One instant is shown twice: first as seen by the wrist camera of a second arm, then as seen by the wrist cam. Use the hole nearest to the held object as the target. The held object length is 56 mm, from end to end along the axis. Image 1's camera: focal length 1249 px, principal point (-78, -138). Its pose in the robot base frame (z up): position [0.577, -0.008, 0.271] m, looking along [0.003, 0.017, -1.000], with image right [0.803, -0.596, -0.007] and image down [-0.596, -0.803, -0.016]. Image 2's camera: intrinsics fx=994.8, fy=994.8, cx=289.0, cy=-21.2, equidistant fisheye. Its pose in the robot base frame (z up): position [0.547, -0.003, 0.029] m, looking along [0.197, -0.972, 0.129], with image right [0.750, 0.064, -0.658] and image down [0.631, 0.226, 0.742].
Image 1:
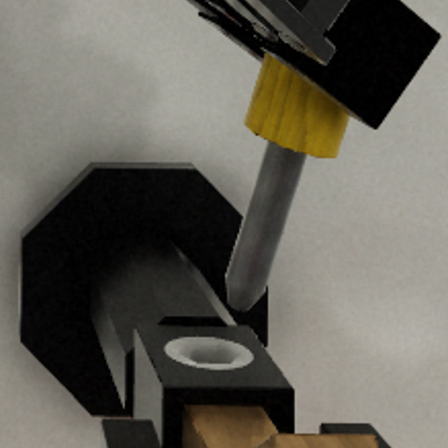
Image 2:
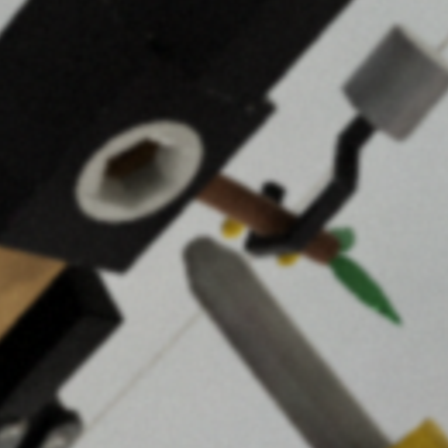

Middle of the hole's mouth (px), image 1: (208, 352)
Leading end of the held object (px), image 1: (237, 308)
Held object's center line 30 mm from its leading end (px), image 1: (292, 130)
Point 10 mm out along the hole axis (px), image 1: (209, 290)
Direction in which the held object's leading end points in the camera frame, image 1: [-0.29, 0.96, 0.04]
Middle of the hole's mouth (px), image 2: (140, 173)
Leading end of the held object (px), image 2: (193, 243)
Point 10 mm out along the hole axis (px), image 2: (184, 244)
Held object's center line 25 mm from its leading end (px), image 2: (346, 439)
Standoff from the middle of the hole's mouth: 7.6 mm
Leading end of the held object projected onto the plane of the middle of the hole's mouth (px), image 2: (160, 190)
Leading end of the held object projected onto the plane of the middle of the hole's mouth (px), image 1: (236, 355)

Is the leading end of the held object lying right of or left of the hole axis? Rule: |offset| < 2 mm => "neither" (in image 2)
neither

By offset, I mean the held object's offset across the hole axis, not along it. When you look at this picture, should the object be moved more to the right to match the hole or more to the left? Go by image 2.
left

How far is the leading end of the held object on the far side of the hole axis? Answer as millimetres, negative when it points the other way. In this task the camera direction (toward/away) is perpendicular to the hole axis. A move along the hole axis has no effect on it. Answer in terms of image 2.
4.4

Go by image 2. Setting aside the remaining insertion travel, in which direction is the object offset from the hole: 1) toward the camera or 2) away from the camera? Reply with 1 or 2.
2

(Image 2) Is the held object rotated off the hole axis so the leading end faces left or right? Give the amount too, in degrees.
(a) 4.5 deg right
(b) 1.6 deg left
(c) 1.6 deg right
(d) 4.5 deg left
d

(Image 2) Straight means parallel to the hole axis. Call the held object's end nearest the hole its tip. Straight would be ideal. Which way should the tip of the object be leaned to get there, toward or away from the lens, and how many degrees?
Away from the lens, 15.5°

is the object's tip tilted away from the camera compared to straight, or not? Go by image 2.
no

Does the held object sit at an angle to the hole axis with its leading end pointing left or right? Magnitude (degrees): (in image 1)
Left, 16.1 deg
